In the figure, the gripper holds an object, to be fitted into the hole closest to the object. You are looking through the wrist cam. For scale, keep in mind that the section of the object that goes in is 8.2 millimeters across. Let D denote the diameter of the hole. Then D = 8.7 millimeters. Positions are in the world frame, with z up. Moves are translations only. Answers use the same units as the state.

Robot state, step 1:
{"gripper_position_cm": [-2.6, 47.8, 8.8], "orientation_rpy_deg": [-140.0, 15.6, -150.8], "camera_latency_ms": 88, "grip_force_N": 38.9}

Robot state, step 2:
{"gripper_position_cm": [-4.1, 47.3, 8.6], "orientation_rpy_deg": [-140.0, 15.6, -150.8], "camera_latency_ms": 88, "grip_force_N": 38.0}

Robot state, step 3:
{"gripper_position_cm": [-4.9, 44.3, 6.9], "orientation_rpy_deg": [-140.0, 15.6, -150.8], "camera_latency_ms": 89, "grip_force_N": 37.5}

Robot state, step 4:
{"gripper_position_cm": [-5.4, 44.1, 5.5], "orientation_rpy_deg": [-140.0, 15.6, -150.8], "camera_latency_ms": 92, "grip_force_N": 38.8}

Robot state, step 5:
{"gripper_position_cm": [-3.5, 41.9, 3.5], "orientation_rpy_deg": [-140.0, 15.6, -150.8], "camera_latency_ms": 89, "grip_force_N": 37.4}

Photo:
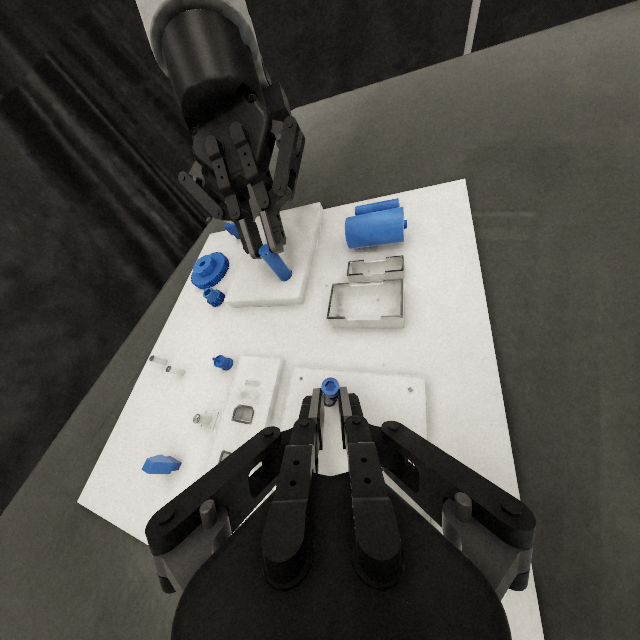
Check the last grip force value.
37.4 N
